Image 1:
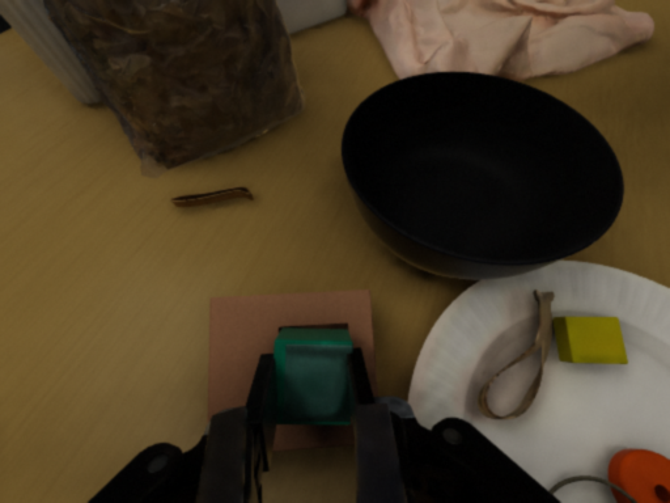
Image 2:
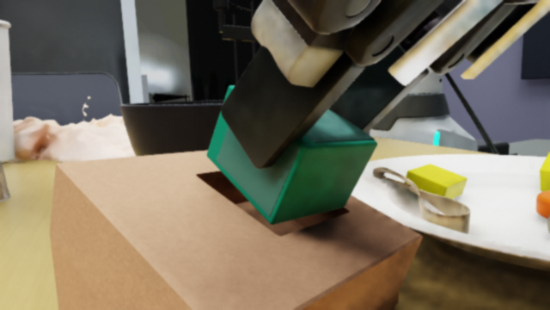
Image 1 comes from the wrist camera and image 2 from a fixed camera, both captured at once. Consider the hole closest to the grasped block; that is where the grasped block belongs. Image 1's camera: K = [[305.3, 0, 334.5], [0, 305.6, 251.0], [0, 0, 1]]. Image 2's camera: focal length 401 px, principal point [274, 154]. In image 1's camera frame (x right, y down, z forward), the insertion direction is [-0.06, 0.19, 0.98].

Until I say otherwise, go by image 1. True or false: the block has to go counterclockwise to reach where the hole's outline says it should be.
True.
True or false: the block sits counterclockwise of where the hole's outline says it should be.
False.
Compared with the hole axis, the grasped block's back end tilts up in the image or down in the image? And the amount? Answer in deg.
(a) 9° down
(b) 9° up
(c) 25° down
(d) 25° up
a
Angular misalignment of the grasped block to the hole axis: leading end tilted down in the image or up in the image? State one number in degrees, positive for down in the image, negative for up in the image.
-9
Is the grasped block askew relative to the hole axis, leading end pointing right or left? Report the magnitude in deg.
Right, 1°
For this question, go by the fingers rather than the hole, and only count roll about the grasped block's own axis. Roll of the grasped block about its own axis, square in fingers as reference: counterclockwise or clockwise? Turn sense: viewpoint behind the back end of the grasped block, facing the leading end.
Clockwise
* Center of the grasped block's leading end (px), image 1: [314, 363]
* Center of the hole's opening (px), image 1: [315, 362]
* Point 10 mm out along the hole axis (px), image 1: [315, 366]
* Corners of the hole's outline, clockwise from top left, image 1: [278, 326], [348, 322], [353, 400], [279, 405]
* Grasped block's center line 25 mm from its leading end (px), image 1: [312, 382]
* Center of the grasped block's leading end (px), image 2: [275, 182]
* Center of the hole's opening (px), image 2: [274, 193]
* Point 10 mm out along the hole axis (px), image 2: [282, 165]
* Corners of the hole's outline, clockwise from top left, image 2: [194, 174], [271, 163], [351, 211], [279, 236]
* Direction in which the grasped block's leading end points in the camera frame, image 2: [-0.35, 0.84, 0.42]
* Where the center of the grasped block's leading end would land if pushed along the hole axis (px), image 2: [272, 193]
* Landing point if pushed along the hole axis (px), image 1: [314, 362]
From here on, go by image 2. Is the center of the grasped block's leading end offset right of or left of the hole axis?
Left
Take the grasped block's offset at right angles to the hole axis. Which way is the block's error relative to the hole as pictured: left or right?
Left
